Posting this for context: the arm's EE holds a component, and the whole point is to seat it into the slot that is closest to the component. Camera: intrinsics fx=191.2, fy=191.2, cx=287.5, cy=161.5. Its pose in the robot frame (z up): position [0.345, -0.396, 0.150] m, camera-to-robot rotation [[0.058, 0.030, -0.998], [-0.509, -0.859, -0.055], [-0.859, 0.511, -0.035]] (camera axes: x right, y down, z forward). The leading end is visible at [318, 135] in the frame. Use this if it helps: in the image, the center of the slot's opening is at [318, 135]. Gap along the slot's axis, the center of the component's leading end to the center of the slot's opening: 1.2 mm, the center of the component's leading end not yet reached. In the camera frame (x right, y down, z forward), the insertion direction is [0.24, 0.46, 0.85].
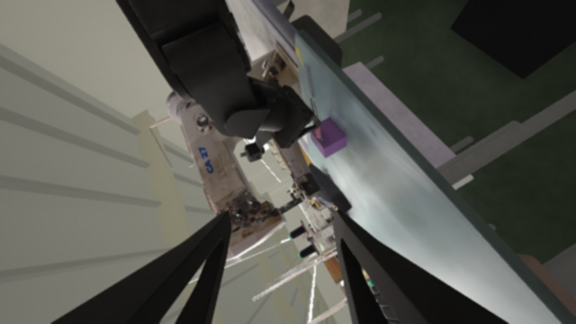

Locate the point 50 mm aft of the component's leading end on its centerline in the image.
[315, 120]
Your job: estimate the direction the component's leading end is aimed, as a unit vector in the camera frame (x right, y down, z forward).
[0.25, 0.46, 0.85]
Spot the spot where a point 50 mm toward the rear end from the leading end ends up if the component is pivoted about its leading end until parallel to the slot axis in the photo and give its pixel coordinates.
[315, 120]
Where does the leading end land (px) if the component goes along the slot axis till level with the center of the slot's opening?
[318, 135]
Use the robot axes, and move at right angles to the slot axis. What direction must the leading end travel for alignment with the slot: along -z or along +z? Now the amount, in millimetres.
+z, 0.4 mm
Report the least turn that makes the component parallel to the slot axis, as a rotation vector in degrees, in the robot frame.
[0, 0, 0]
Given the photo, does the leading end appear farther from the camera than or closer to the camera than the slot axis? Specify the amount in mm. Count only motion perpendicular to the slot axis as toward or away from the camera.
Hard to tell from this view: somewhere between 3.0 mm closer and 8.0 mm farther. A closer look or another angle would help.
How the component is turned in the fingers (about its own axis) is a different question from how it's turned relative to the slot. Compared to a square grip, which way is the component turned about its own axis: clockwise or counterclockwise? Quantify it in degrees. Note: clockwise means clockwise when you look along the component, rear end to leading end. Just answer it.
clockwise, 14°
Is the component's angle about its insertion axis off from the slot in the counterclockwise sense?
No.
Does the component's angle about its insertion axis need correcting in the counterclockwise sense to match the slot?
Yes.
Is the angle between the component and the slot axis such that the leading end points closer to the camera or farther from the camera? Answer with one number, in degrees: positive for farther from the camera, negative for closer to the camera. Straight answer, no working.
0
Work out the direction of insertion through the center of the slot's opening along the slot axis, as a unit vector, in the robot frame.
[-0.82, -0.57, 0.00]
